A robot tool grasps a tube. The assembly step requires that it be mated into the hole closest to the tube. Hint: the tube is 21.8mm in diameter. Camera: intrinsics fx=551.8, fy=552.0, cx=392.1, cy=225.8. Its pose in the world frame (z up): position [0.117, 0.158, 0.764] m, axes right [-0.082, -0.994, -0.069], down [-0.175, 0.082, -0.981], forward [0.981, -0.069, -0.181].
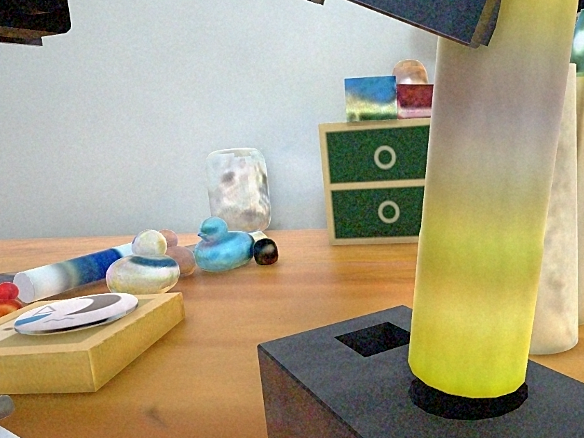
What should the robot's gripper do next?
Tilt the tube's rear end 8.5 degrees to the left and 2.6 degrees away from the viewer, pivoting on its leading end. Then push it straight in.
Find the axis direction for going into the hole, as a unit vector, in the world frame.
[0.00, 0.00, -1.00]
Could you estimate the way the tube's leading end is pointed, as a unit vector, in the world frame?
[0.07, 0.14, -0.99]
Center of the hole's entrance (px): [467, 388]
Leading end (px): [465, 368]
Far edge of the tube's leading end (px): [465, 342]
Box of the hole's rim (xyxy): [407, 363, 527, 420]
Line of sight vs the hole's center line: 62.9 degrees
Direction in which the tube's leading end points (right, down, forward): [-0.07, 0.97, 0.24]
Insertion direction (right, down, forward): [0.07, 0.98, 0.18]
